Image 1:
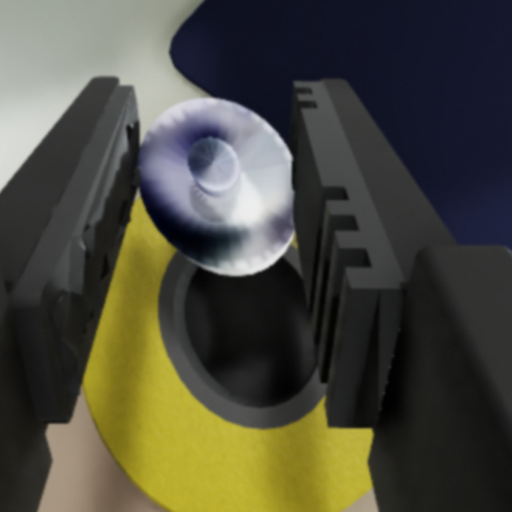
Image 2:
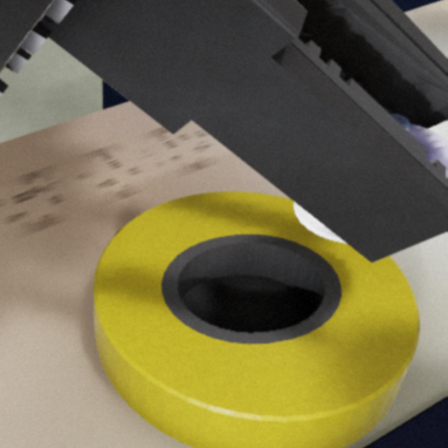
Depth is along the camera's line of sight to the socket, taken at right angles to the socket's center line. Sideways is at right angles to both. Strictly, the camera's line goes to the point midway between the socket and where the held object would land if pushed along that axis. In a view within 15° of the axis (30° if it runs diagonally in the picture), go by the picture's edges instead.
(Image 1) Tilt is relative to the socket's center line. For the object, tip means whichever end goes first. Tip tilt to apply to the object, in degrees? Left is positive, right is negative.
-6.4°
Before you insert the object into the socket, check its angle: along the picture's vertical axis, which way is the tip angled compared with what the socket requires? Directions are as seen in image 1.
Up
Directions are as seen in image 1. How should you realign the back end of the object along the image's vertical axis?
Tilt it up
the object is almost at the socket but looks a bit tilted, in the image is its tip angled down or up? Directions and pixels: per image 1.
its tip is angled up.
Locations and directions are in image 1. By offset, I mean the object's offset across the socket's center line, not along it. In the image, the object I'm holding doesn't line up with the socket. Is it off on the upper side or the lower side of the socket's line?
upper
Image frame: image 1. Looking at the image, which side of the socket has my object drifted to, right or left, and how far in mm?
Left, 0.8 mm
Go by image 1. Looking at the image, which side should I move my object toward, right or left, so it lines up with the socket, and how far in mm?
Right, 0.8 mm
